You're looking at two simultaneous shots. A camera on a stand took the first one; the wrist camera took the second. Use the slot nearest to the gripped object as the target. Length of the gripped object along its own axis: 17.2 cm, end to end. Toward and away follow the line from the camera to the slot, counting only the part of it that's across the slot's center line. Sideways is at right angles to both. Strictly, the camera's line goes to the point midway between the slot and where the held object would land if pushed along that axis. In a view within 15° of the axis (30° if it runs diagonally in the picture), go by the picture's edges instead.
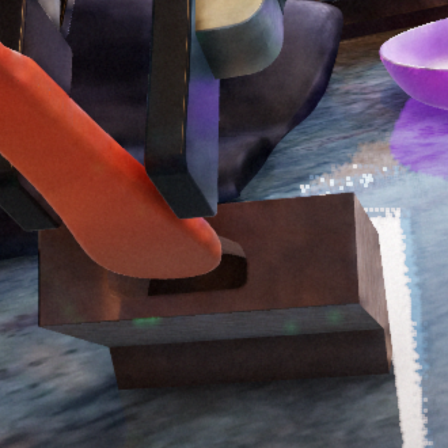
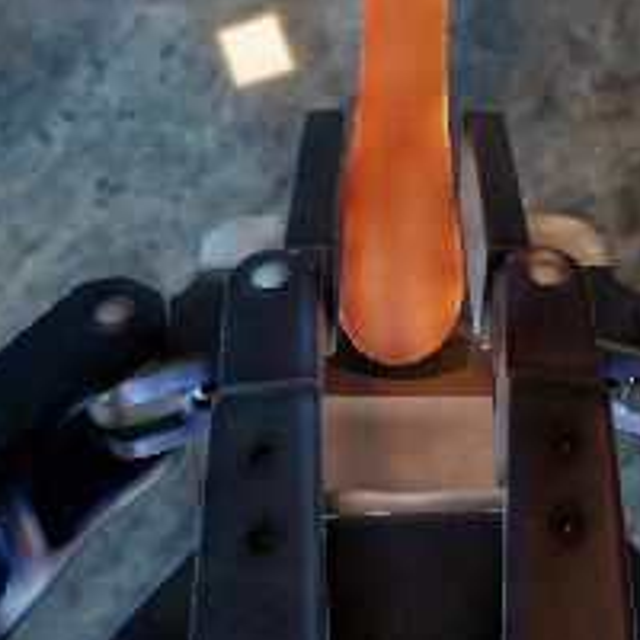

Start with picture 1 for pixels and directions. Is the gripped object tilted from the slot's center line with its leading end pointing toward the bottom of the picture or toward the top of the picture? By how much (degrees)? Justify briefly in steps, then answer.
Leading end at (178, 260)
50 mm back along its center line: (88, 178)
If it were straight, that would be at (82, 202)
The difference has a component of 23.4 px toward the top of the picture
At about 6.24 px/mm, that's 23.4 / 6.24 = 3.7 mm
Its tail end leans asin(3.7 / 50) = 4° that way, so its leading end points toward the bottom of the picture
Answer: down, 4 degrees

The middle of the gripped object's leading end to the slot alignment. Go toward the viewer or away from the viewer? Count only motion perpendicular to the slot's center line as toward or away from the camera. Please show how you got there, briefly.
Picture 1: leading end at (178, 260), slot at (176, 261)
Picture 2: leading end at (396, 353), slot at (399, 357)
Let g be the gap along the axis, d the offset away from picture 1's camera, and s the offset downward in picture 1
s ≈ -0.4 mm
In picture 1 it looks -0.3 mm out along the axis: 0.36 g + 0.93 d = -0.3
In picture 2 it looks 0.8 mm out along the axis: 0.77 g - 0.32 d + 0.55 s = 0.8
Solving: g = 1.0 mm, d = -0.7 mm
Answer: away
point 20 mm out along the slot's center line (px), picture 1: (143, 241)
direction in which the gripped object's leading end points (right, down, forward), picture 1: [0.18, 0.24, 0.95]
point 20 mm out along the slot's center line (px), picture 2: (405, 273)
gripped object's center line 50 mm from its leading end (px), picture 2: (407, 138)
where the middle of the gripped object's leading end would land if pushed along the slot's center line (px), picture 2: (395, 357)
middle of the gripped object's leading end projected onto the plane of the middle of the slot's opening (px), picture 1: (180, 261)
